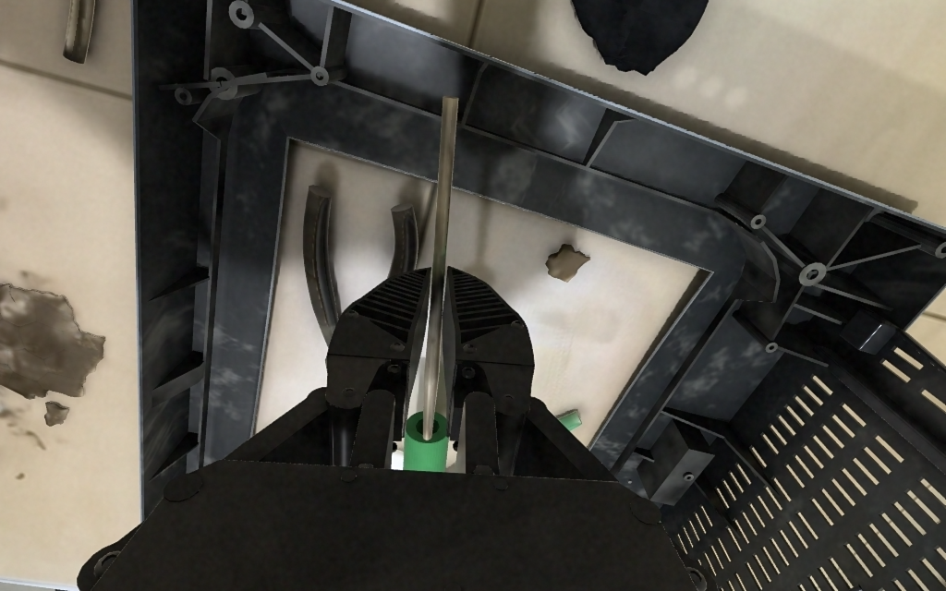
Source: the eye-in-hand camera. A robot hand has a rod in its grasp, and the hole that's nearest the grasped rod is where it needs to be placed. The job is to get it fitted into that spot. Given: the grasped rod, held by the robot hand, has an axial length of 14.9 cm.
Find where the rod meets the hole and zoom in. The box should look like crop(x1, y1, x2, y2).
crop(370, 390, 470, 490)
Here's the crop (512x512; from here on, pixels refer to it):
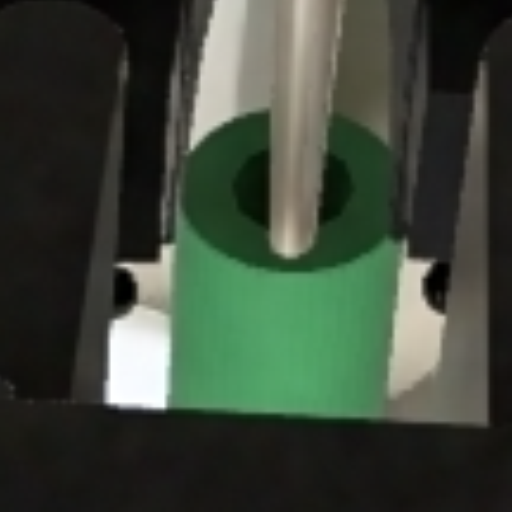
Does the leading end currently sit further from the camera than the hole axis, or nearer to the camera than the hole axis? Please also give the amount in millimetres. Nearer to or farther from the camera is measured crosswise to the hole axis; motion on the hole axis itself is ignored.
nearer, 7.3 mm
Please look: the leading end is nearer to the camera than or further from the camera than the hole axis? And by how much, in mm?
nearer, 7.3 mm
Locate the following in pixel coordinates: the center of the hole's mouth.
(293, 186)
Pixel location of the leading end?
(291, 240)
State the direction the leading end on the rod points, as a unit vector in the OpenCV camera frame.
[-0.10, 0.87, 0.48]
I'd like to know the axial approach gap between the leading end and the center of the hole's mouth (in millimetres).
0.5 mm
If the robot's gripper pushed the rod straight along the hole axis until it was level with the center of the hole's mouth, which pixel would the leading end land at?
(291, 244)
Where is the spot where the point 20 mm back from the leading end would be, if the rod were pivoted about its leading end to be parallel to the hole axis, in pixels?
(304, 77)
